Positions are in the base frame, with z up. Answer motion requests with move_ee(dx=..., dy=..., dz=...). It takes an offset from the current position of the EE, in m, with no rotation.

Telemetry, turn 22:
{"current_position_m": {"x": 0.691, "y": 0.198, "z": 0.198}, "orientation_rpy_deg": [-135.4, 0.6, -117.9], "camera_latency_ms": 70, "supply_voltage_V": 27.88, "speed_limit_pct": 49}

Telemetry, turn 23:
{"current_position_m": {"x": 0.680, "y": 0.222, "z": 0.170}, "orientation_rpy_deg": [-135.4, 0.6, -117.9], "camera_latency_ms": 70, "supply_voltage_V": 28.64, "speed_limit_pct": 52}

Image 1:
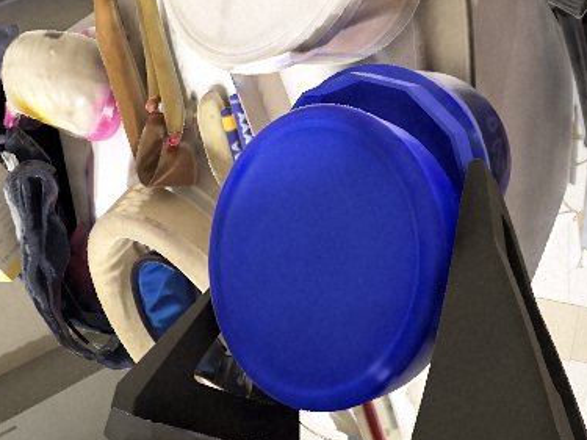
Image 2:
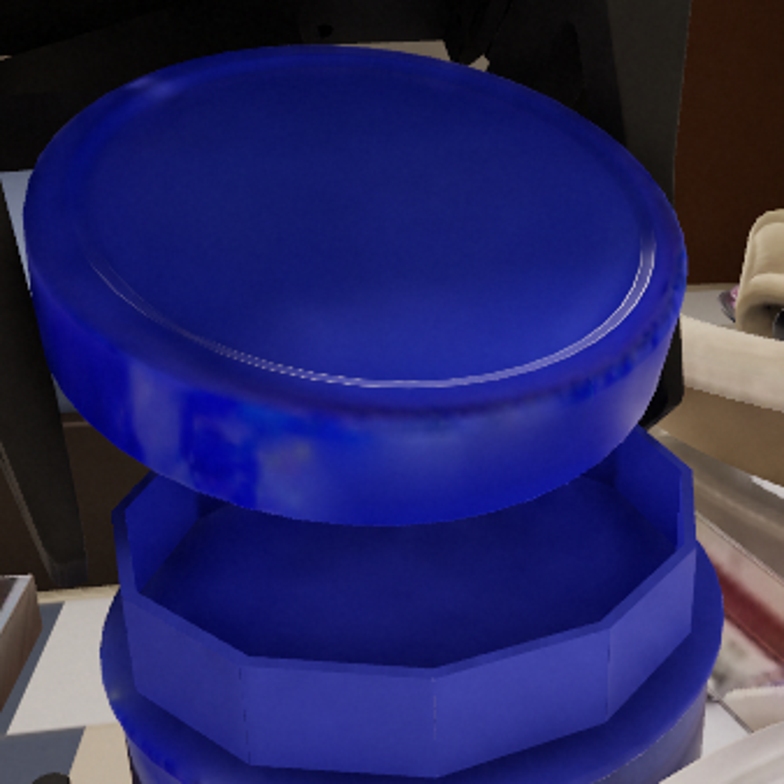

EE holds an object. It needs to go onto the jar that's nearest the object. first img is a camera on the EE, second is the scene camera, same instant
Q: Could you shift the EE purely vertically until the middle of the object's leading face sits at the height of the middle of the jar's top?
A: move_ee(dx=0.000, dy=0.000, dz=-0.022)
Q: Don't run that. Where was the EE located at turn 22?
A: {"x": 0.691, "y": 0.198, "z": 0.198}
